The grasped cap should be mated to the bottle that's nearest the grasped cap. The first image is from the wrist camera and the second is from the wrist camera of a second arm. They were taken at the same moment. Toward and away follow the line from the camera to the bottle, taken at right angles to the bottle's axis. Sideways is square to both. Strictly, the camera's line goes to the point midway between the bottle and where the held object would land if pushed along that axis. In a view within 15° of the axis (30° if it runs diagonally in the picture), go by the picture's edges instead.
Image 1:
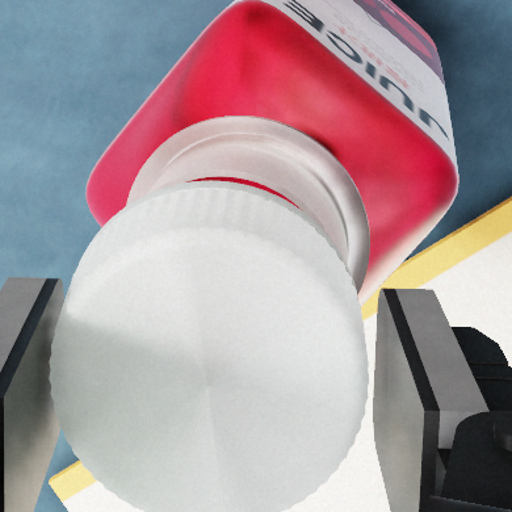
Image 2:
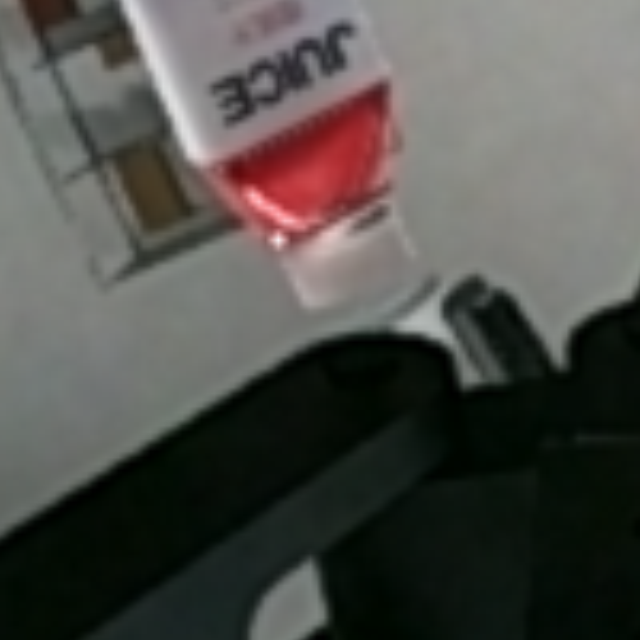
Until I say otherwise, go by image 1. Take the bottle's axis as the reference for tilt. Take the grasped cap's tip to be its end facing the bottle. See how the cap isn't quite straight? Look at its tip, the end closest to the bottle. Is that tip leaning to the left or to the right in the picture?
Left
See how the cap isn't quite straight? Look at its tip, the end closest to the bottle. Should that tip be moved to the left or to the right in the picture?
Right
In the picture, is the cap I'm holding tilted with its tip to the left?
Yes
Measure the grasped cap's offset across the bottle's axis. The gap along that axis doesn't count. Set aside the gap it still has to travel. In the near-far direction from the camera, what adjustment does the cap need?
Move it nearer the camera.
